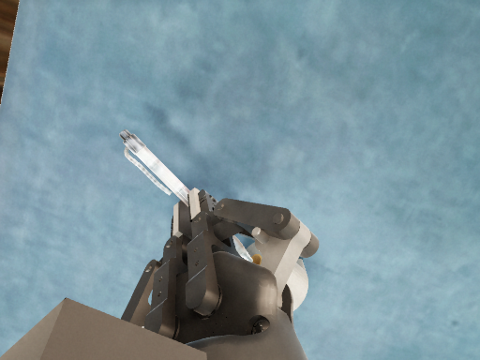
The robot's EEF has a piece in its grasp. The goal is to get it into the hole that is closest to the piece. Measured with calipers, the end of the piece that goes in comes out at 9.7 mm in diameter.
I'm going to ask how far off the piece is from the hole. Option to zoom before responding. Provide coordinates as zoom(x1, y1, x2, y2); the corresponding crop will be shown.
zoom(190, 200, 290, 300)
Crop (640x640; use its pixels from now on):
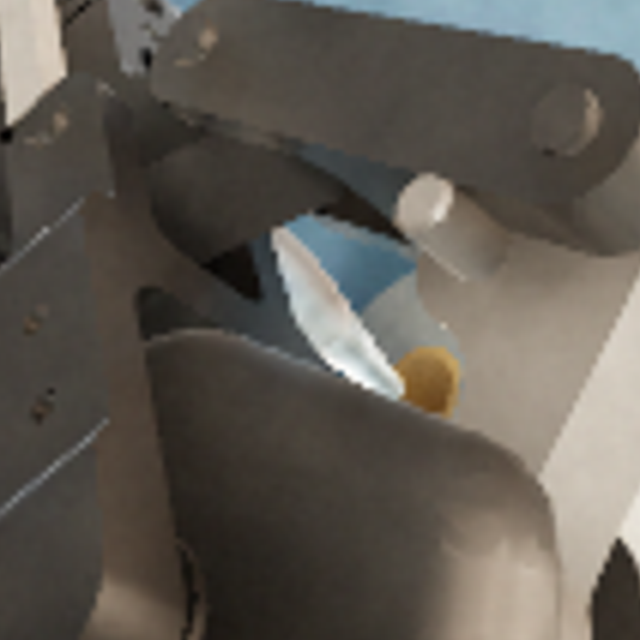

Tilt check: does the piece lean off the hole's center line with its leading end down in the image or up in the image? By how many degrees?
6 deg down

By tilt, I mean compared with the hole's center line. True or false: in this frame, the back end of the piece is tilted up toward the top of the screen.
True

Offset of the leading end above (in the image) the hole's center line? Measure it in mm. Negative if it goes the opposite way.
0

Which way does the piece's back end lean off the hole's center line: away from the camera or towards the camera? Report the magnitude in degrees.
11 deg away

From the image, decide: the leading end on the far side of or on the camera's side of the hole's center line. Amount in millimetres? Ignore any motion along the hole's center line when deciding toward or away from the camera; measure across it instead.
0 mm

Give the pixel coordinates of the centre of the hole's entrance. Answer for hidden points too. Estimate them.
(410, 403)

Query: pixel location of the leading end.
(396, 394)

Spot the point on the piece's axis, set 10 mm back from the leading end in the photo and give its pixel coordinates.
(344, 343)

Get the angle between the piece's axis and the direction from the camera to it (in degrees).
66

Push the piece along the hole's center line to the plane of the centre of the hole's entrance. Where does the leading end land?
(409, 404)

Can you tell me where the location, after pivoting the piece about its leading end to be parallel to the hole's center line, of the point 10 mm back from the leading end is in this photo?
(344, 353)

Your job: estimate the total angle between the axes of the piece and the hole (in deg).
12
